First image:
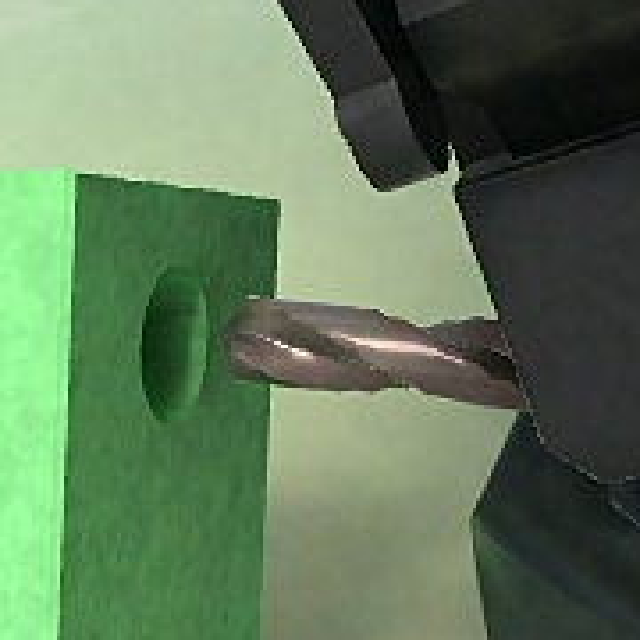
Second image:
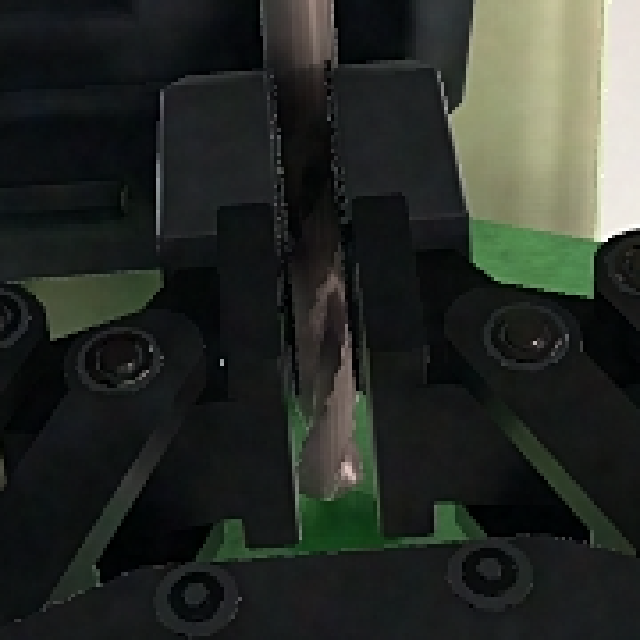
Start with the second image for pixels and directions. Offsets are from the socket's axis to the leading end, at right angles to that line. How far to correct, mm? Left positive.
-0.7 mm
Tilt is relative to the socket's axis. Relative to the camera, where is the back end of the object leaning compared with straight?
Away from the camera
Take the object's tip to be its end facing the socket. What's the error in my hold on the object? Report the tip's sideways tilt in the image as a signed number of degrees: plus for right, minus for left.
6°
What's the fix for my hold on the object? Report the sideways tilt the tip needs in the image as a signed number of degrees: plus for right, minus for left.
-6°
